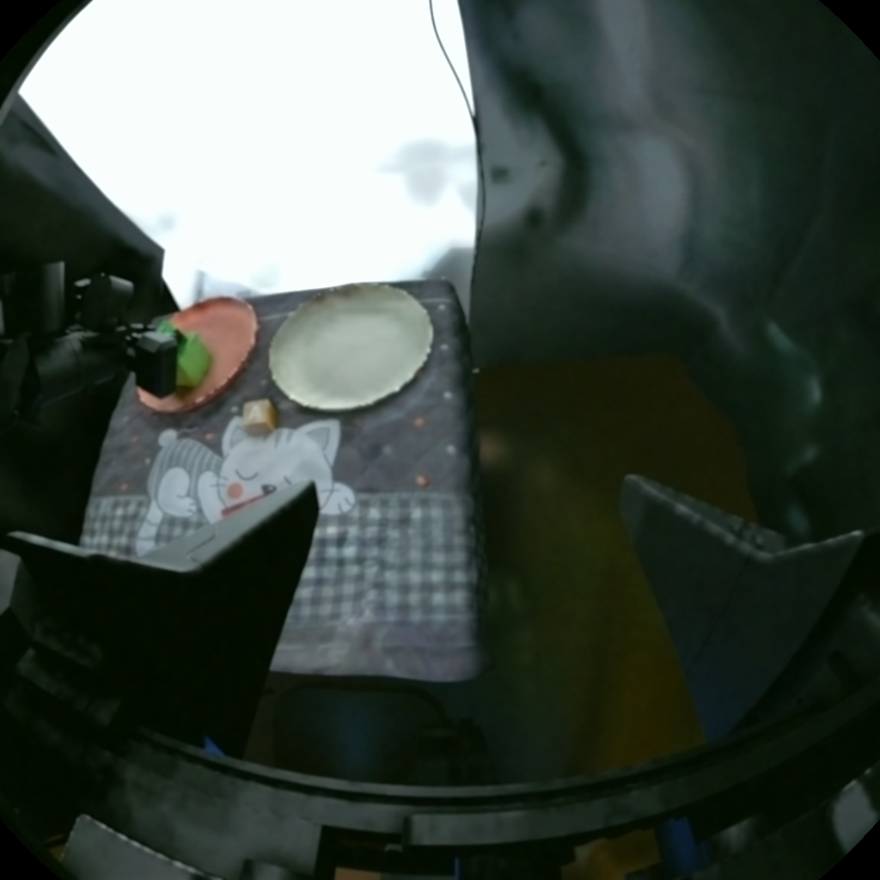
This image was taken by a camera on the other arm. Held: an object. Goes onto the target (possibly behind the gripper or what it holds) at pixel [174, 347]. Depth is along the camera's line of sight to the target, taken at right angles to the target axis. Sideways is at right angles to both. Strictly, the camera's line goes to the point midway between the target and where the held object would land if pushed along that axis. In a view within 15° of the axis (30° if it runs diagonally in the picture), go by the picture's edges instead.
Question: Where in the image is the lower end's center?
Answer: (175, 345)

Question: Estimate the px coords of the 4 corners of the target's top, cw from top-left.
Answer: (170, 332), (196, 332), (179, 363), (153, 361)

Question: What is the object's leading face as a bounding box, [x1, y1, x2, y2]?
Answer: [161, 330, 189, 360]

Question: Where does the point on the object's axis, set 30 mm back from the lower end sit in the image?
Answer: (163, 333)

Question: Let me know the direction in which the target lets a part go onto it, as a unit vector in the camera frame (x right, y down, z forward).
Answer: [0.02, 0.45, 0.89]

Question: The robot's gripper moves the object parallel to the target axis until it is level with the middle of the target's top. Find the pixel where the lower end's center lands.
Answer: (177, 347)

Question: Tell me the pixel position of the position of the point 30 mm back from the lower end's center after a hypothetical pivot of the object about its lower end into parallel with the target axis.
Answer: (163, 329)

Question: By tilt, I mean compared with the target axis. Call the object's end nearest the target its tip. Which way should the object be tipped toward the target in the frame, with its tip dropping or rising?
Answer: dropping

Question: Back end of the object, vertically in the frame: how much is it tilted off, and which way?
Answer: 6.4°, down

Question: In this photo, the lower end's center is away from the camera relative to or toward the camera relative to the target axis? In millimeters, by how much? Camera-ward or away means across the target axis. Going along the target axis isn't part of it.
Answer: Can't tell exactly from this view: somewhere between 13.0 mm toward and 2.0 mm toward. I'd look again from closer, or from another side.

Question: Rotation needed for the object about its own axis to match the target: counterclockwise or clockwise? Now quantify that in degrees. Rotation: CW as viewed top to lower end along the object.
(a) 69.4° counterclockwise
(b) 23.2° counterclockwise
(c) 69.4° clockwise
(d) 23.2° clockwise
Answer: b

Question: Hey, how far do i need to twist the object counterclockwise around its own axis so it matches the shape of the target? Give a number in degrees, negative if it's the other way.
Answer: 23.2

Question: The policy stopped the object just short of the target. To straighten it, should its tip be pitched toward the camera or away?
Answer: Its tip should be pitched toward the camera.

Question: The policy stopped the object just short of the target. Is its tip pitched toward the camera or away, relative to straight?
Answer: Its tip is pitched away from the camera.
